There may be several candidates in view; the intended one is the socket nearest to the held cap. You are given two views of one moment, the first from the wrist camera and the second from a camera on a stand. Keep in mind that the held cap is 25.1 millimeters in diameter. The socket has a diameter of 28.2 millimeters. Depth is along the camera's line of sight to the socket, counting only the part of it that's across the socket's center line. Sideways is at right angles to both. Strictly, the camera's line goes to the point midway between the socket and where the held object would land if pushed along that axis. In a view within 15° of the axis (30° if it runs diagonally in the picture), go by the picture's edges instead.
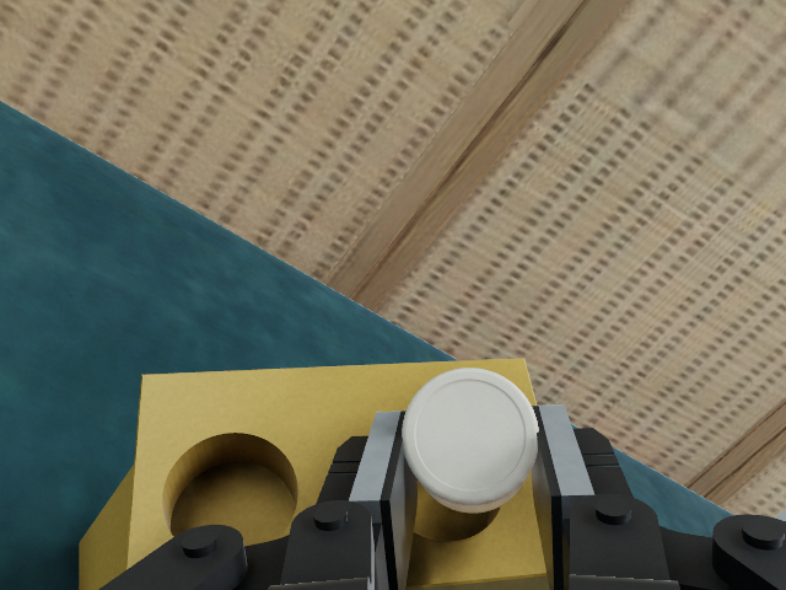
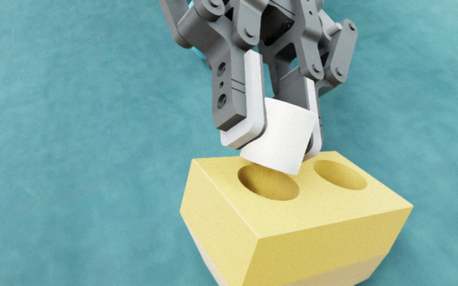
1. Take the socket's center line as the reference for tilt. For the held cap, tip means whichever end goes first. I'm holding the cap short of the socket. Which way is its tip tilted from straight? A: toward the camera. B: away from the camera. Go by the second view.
A

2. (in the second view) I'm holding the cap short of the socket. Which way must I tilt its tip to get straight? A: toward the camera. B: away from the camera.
B

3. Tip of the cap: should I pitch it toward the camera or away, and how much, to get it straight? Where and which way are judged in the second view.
Away, 22°

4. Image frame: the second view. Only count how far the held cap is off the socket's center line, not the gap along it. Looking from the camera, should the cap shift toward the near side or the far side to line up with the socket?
Far side

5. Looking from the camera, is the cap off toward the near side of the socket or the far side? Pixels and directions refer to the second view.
Near side

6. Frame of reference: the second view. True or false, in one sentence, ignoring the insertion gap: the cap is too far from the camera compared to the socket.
False, it is not too far from the camera.

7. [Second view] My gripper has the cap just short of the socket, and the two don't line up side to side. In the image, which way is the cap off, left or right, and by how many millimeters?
Left, 2.4 mm

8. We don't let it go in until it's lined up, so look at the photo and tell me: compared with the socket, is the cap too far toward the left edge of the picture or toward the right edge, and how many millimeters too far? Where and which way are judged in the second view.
Toward the left edge, 2.4 mm

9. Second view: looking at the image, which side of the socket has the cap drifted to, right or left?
left
